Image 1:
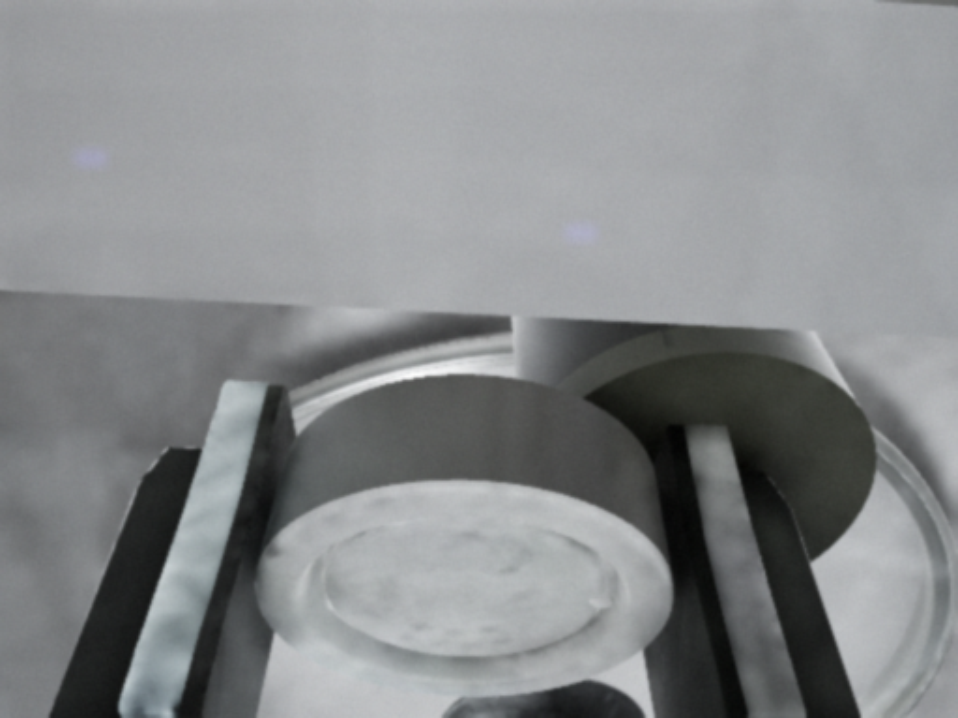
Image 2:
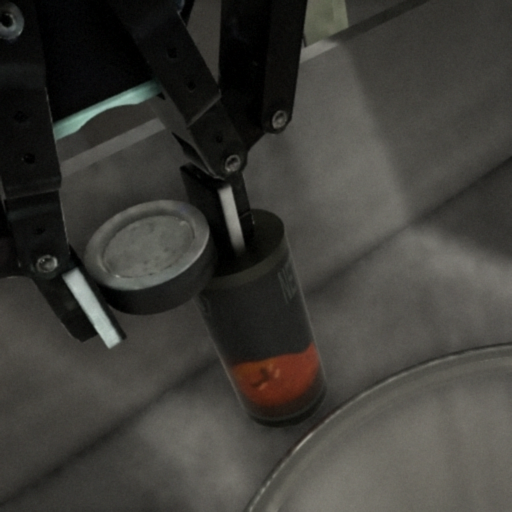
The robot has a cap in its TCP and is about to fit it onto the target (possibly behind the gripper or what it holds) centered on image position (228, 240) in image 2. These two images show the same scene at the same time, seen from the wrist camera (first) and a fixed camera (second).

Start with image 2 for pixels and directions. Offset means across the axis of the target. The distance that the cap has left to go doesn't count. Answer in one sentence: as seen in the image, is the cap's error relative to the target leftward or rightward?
Its error is leftward.
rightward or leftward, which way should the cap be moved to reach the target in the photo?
rightward
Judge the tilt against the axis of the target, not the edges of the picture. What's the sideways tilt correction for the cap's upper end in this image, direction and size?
Left, 2°
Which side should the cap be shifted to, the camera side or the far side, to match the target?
The far side, 5.9 mm.
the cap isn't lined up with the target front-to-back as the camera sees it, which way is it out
forward, toward the camera
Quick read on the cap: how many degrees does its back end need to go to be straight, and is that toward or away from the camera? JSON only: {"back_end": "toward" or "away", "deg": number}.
{"back_end": "away", "deg": 9}
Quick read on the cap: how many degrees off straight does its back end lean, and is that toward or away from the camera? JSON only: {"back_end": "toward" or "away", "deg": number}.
{"back_end": "toward", "deg": 9}
